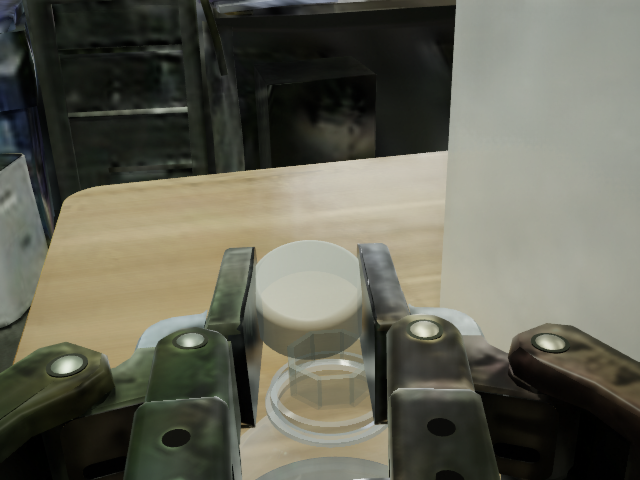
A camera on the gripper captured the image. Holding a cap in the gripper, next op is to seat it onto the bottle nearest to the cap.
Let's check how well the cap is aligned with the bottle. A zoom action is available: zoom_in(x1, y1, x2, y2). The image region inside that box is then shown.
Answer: zoom_in(240, 250, 440, 450)
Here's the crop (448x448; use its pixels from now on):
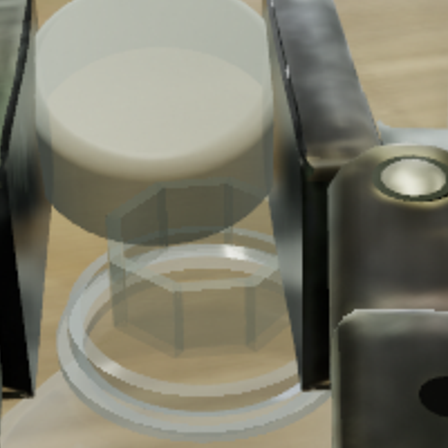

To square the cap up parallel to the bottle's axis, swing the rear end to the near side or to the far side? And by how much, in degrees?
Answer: Far side, 19°

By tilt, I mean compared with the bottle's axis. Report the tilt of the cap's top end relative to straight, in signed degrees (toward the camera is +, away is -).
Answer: +19°

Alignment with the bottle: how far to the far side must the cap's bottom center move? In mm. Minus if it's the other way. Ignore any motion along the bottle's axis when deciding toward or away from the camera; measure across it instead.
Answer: -5.0

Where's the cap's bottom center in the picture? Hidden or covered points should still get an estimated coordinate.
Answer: (157, 140)

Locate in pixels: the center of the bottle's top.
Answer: (203, 231)

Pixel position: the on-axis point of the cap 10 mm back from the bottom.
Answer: (153, 72)

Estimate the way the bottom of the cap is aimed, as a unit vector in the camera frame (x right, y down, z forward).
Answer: [0.03, 0.72, 0.70]

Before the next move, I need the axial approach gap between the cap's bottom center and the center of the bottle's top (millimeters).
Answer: 7.4 mm

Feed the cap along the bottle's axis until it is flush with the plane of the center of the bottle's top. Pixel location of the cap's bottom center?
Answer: (159, 203)

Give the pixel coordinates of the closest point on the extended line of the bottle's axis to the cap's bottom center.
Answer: (202, 166)
